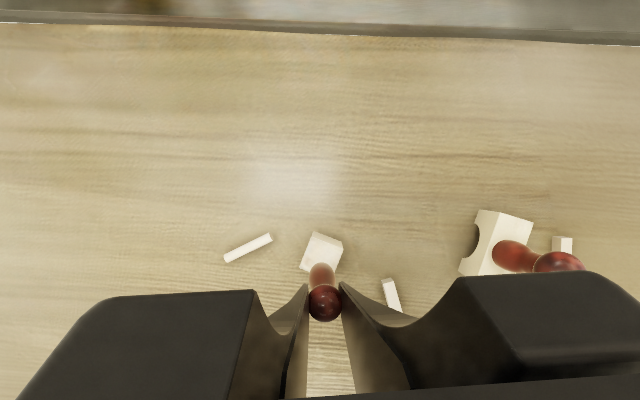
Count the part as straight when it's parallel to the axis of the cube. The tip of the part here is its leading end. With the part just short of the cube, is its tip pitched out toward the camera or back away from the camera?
Back away from the camera
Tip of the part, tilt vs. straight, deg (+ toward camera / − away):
-6°
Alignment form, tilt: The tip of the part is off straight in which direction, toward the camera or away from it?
The tip is off straight by 6° away from the camera.
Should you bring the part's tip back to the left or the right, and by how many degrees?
The right, 3°
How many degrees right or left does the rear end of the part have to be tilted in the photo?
3° left.
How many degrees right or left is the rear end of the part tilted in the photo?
3° right.
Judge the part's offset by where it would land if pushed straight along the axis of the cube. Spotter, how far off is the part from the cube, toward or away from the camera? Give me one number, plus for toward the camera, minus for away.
-6.3 mm
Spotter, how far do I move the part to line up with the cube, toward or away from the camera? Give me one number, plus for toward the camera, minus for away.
+6.3 mm
